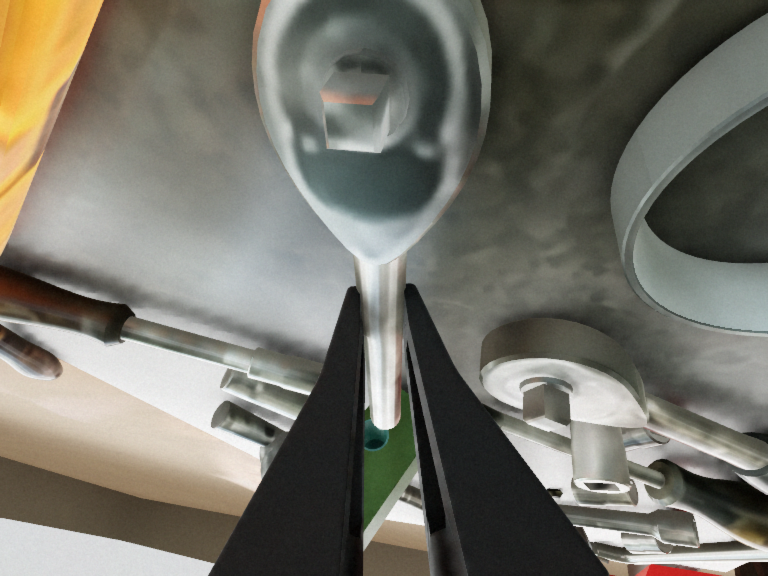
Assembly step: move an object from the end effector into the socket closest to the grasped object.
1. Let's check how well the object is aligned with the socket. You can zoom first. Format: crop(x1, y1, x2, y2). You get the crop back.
crop(330, 350, 480, 500)
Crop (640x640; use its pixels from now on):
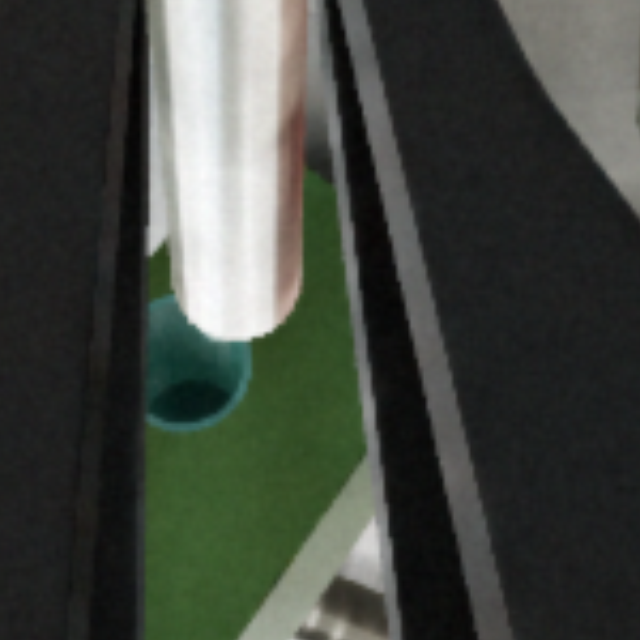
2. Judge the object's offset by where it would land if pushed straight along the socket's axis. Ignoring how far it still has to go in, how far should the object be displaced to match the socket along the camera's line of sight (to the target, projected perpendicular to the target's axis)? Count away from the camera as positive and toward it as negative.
+5.2 mm
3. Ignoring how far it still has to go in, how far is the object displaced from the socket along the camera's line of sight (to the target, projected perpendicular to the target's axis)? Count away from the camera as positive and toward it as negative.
-5.2 mm
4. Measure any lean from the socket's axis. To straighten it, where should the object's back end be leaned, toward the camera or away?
It should be leaned toward the camera.
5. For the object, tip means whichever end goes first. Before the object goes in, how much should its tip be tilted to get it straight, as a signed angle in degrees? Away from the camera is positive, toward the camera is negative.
+6.3°
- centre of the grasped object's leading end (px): (237, 283)
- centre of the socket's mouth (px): (183, 361)
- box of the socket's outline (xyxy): [123, 300, 244, 423]
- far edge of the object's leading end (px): (230, 224)
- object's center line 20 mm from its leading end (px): (233, 186)
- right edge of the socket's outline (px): (244, 354)
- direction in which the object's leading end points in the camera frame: [0.02, 0.67, 0.74]
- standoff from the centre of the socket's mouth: 41.1 mm
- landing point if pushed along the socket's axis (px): (242, 400)
